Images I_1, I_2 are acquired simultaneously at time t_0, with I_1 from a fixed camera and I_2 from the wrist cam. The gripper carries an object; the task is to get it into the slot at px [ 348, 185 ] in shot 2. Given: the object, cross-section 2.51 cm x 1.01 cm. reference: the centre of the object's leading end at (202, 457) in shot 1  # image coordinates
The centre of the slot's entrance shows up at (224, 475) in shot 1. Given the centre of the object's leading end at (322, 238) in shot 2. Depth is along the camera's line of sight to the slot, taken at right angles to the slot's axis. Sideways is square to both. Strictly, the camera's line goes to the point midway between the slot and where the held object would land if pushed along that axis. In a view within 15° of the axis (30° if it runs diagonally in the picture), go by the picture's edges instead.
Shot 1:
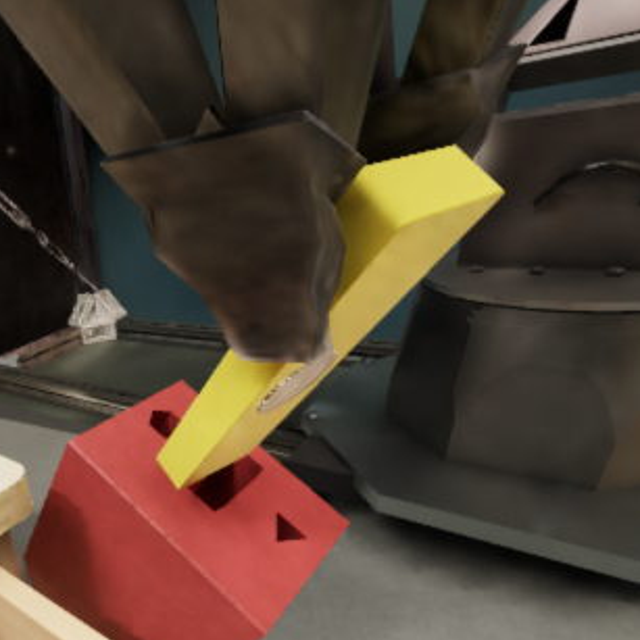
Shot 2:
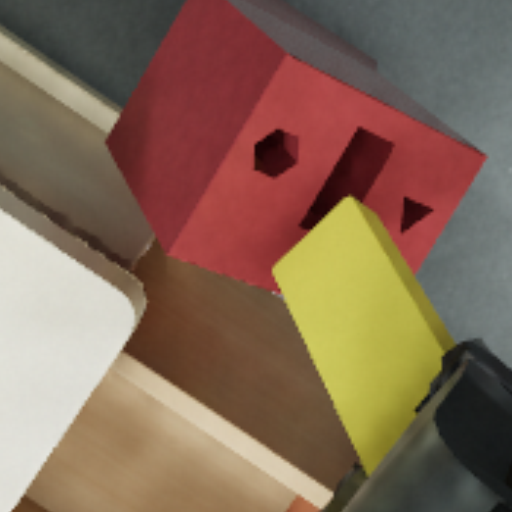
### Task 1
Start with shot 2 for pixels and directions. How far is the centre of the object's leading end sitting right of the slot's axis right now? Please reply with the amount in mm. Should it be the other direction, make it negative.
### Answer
-13
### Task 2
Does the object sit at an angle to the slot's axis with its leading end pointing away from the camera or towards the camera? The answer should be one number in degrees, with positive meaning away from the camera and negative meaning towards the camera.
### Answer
-9
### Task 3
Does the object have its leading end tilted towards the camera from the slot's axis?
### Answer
yes
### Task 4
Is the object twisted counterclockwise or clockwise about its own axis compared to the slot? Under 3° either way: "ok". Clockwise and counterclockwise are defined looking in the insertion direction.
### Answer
clockwise
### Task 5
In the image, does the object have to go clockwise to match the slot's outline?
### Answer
No.
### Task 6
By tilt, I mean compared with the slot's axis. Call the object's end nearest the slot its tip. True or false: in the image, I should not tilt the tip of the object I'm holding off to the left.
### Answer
False
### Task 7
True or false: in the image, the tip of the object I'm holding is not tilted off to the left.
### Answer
True
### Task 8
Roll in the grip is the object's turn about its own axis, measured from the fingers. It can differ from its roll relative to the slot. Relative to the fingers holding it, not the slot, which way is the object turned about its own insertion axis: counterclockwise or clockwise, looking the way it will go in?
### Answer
Clockwise
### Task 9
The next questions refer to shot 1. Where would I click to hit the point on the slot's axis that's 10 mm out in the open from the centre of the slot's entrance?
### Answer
(243, 451)
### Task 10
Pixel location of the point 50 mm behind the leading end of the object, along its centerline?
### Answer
(319, 317)
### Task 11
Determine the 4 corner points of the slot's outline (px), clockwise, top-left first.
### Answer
(180, 481), (232, 441), (265, 469), (216, 513)
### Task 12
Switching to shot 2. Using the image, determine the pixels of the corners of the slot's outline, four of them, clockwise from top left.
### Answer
(358, 125), (397, 144), (338, 242), (298, 226)
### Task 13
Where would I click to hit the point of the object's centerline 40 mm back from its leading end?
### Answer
(399, 380)
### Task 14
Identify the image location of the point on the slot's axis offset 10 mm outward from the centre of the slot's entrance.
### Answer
(367, 205)
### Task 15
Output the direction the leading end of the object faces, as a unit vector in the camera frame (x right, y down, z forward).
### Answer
[-0.38, -0.53, 0.76]
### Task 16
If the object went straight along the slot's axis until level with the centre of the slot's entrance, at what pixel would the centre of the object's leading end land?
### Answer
(305, 218)
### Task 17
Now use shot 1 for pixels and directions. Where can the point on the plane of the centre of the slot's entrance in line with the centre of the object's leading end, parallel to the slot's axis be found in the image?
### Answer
(187, 479)
